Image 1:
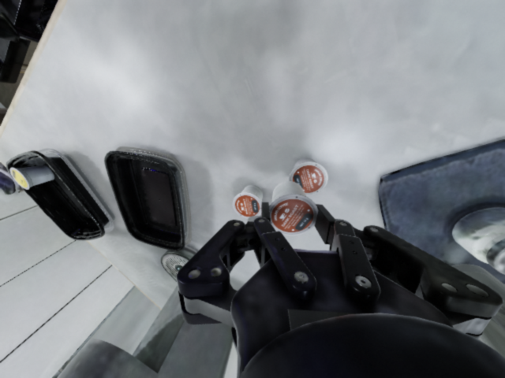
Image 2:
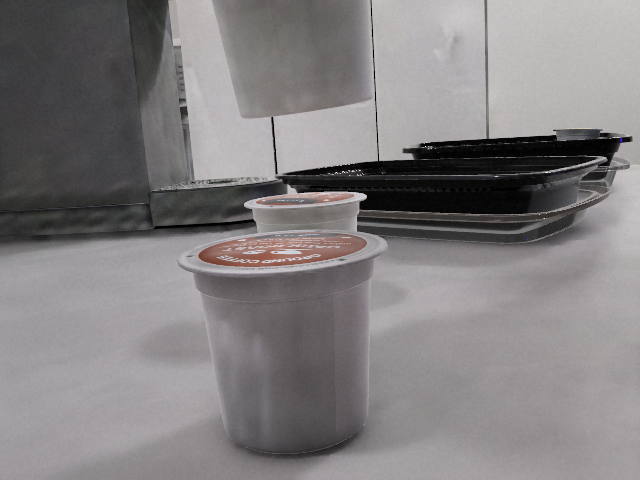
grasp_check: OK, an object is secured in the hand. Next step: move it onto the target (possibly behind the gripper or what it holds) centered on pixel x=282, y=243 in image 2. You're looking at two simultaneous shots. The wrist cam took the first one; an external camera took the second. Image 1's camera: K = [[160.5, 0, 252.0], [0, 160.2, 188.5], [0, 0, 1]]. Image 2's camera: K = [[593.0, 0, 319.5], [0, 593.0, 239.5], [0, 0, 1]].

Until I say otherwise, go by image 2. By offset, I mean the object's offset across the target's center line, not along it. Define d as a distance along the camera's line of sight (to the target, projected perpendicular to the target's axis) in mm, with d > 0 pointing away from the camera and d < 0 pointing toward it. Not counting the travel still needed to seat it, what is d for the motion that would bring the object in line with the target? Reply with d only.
-25.0

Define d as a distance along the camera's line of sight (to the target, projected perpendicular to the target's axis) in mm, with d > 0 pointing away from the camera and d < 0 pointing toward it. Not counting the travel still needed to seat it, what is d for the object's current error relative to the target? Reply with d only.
25.0

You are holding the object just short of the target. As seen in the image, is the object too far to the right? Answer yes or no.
Yes

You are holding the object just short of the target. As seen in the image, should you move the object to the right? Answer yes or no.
No

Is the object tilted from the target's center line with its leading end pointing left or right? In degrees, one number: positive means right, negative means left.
4.8

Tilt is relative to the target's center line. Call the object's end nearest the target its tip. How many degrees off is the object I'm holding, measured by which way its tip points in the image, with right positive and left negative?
4.8°

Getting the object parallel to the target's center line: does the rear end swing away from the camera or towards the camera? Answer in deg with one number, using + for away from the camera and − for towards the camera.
4.5

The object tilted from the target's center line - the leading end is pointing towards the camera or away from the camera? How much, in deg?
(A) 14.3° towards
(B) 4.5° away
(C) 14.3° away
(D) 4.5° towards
B
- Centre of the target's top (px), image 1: (308, 179)
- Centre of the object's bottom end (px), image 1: (287, 194)
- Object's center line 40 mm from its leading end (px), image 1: (291, 213)
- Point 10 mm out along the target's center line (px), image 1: (308, 182)
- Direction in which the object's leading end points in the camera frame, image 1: [0.10, -0.46, 0.88]
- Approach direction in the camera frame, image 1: [0.22, -0.44, 0.87]
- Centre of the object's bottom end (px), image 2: (307, 108)
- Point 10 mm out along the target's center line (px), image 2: (279, 202)
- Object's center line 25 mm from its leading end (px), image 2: (293, 13)
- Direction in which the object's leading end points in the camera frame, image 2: [0.14, 0.95, 0.26]
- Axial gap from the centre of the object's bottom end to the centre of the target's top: 32.6 mm
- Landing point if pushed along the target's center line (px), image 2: (315, 225)
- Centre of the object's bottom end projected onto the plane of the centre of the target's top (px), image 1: (288, 183)

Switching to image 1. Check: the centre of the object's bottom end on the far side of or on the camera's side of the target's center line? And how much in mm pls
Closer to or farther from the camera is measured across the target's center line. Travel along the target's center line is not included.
Far side, 2.8 mm
